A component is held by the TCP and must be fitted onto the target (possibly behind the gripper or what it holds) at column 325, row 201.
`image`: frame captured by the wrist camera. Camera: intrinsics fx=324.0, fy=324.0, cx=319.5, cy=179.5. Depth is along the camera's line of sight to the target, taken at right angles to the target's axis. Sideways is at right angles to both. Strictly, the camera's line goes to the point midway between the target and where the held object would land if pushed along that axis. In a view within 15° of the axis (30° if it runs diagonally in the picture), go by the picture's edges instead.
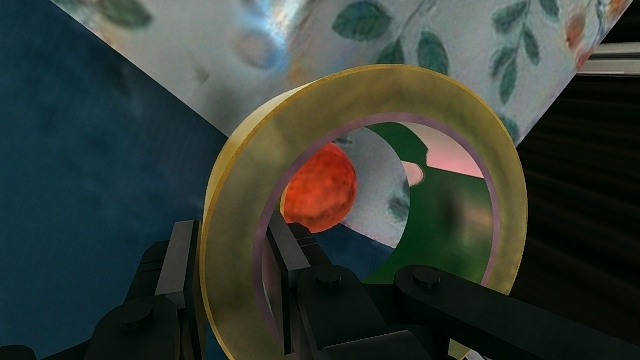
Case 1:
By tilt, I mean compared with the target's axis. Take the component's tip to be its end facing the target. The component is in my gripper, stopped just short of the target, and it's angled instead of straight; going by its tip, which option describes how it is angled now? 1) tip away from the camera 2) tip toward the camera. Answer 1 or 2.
1

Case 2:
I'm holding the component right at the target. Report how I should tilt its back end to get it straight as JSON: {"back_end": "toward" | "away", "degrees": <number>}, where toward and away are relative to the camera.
{"back_end": "away", "degrees": 7}

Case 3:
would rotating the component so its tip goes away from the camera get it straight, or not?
no
